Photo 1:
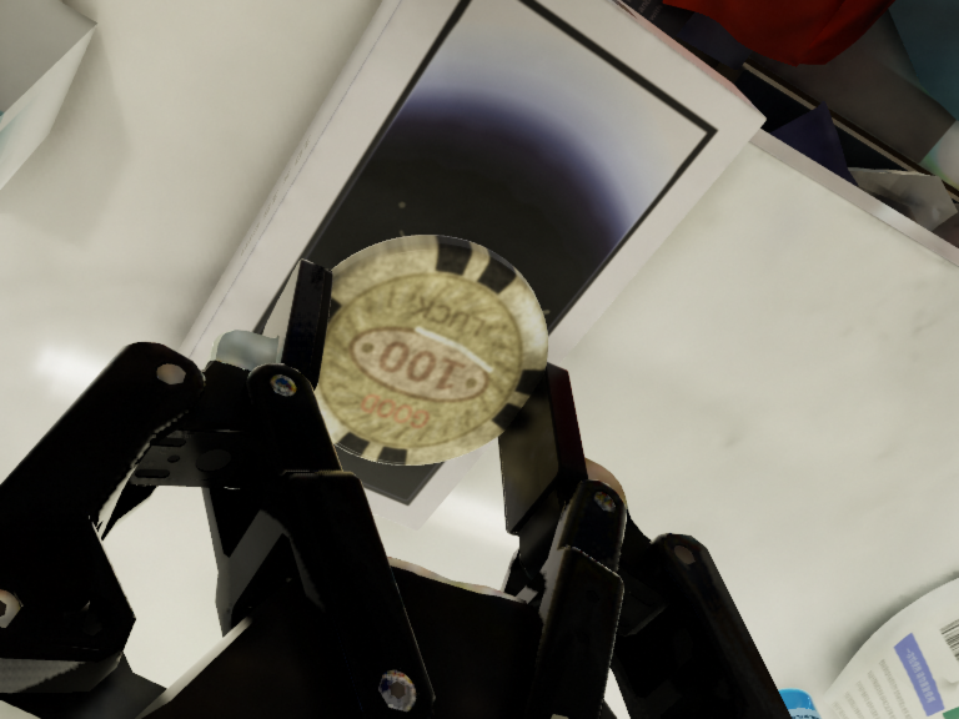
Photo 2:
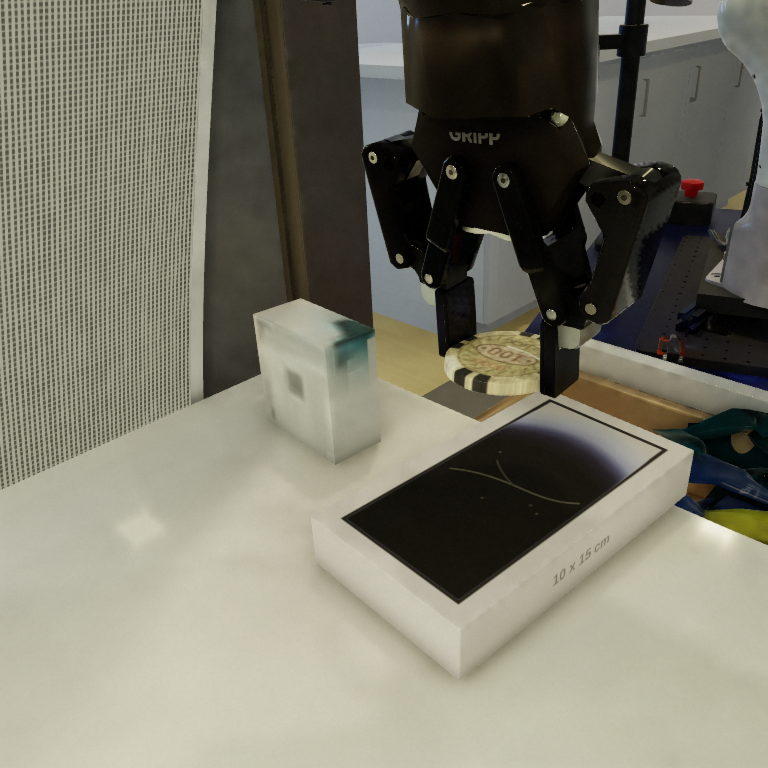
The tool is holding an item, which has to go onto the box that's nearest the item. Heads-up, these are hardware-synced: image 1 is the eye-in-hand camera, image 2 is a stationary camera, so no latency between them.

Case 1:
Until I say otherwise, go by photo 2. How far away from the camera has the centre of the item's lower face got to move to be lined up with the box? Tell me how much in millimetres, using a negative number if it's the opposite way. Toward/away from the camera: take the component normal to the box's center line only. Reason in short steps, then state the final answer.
Photo 2: leading end at (504, 367), box at (511, 481)
Photo 1: leading end at (418, 349), box at (435, 283)
Let g be the gap along the axis, d the offset away from photo 2's camera, and s the offset to the right in photo 2
s ≈ -5.1 mm
In photo 2 it looks 53.9 mm out along the axis: 0.81 g + 0.59 d = 53.9
In photo 1 it looks 14.5 mm out along the axis: 0.51 g - 0.86 d - 0.02 s = 14.5
Solving: g = 55.0 mm, d = 15.9 mm
=> -15.9
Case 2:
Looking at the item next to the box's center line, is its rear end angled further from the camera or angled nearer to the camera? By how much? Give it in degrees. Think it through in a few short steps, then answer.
If it were straight, the item would be seen about 63° from end-on
It's seen about 64° from end-on
Its rear end leans 64 - 63 = 1° further from the camera, so its leading end points nearer to the camera
=> further, 1°
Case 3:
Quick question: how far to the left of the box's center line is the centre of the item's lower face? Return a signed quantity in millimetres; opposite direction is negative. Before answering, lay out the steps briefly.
Leading end at (504, 367), box at (511, 481)
Gap along the axis ≈ 55.3 mm
Pushed straight on, it lands at (501, 462)
Its miss has a component of 10.3 px to the left
Scale that way ≈ 2.01 px/mm
Offset = 10.3 / 2.01 = 5.1 mm
=> 5.1
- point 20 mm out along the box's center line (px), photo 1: (439, 320)
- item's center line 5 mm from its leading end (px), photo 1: (419, 362)
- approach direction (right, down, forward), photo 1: [-0.09, -0.57, 0.81]
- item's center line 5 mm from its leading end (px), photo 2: (505, 358)
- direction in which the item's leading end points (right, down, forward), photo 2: [0.04, 0.88, 0.46]
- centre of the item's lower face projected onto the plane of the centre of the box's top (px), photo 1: (410, 237)
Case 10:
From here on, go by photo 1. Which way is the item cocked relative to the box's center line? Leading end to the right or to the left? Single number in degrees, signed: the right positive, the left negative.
0
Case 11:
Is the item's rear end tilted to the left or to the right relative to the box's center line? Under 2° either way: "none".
none
